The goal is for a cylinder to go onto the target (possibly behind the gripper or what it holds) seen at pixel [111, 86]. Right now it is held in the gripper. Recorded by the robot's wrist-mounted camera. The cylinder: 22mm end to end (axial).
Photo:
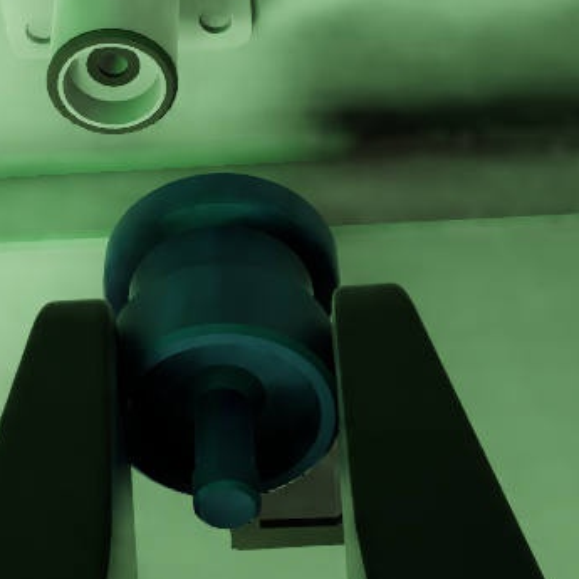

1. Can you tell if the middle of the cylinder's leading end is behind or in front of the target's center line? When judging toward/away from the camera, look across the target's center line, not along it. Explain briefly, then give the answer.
Leading end at (220, 261), target at (111, 86)
Gap along the axis ≈ 7.2 mm
Pushed straight on, it lands at (220, 187)
Its miss has a component of 97.5 px away from the viewer
Scale that way ≈ 11.92 px/mm
Offset = 97.5 / 11.92 = 8.2 mm
So: behind
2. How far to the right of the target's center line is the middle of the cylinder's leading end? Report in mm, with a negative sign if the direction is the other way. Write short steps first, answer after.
Leading end at (220, 261), target at (111, 86)
Gap along the axis ≈ 7.2 mm
Pushed straight on, it lands at (220, 187)
Its miss has a component of 111.5 px to the right
Scale that way ≈ 15.45 px/mm
Offset = 111.5 / 15.45 = 7.2 mm
So: 7.2
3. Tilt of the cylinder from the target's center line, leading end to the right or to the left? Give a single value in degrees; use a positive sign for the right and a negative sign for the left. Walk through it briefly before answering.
Leading end at (220, 261)
20 mm back along its center line: (225, 480)
If it were straight, that would be at (221, 505)
The difference has a component of 2.3 px to the right
At about 18.01 px/mm, that's 2.3 / 18.01 = 0.1 mm
Its tail end leans asin(0.1 / 20) = 0° that way
So: 0
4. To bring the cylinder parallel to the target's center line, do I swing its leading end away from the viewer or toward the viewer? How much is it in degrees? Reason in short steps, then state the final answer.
Leading end at (220, 261)
20 mm back along its center line: (225, 480)
If it were straight, that would be at (221, 505)
The difference has a component of 24.0 px toward the viewer
At about 11.78 px/mm, that's 24.0 / 11.78 = 2.0 mm
Its tail end leans asin(2.0 / 20) = 6° that way, so its leading end points away from the viewer
So: toward, 6 deg
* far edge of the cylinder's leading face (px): (216, 351)
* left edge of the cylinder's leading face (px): (104, 258)
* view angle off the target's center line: 38 deg
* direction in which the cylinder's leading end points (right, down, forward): [0.05, -0.59, 0.81]
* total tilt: 6 deg
